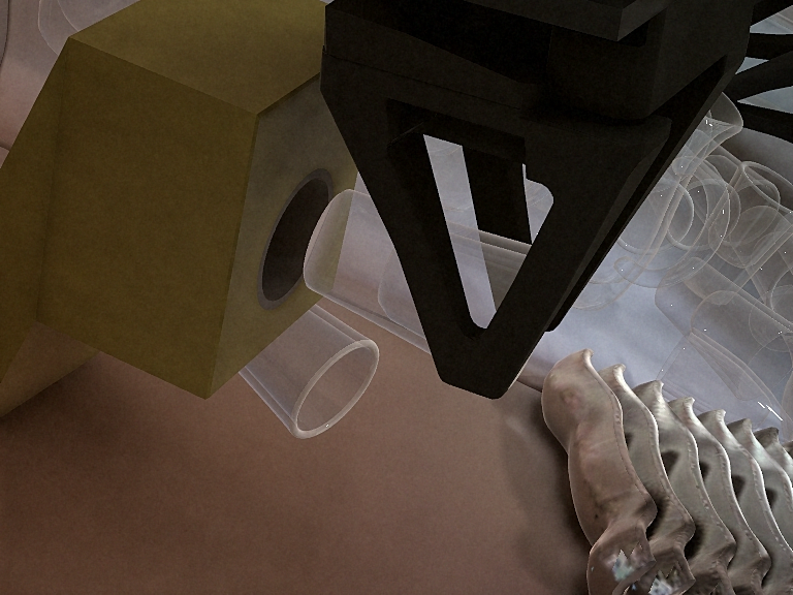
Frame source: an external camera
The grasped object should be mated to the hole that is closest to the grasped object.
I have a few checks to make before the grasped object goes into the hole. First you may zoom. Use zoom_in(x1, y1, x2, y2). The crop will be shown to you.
zoom_in(250, 70, 640, 460)
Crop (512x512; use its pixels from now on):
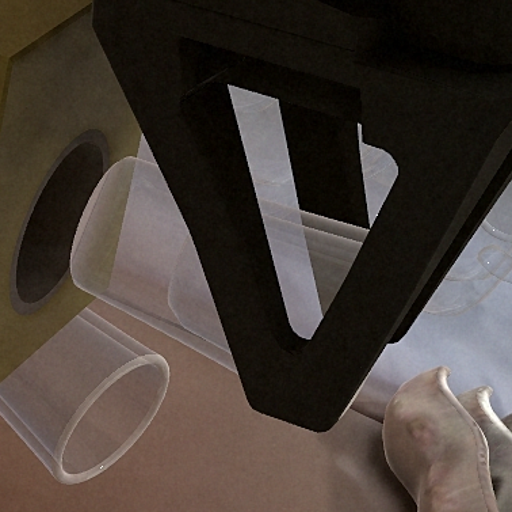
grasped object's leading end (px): (101, 220)
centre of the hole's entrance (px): (60, 222)
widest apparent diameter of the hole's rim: 174 px
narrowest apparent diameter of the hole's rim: 58 px
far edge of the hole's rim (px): (86, 233)
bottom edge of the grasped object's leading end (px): (73, 285)
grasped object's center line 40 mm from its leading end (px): (310, 309)
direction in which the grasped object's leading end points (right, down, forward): [-0.89, -0.38, 0.25]
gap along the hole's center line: 6.6 mm
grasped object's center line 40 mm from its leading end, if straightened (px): (308, 309)
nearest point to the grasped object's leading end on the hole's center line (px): (93, 237)
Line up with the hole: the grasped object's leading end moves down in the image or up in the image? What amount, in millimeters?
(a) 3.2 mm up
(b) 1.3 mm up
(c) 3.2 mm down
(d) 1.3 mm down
c
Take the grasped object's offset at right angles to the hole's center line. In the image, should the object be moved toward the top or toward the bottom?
Bottom
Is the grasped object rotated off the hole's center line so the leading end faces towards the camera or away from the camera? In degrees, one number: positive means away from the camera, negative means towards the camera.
-1
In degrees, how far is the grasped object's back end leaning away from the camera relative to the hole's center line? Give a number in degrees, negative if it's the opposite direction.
1
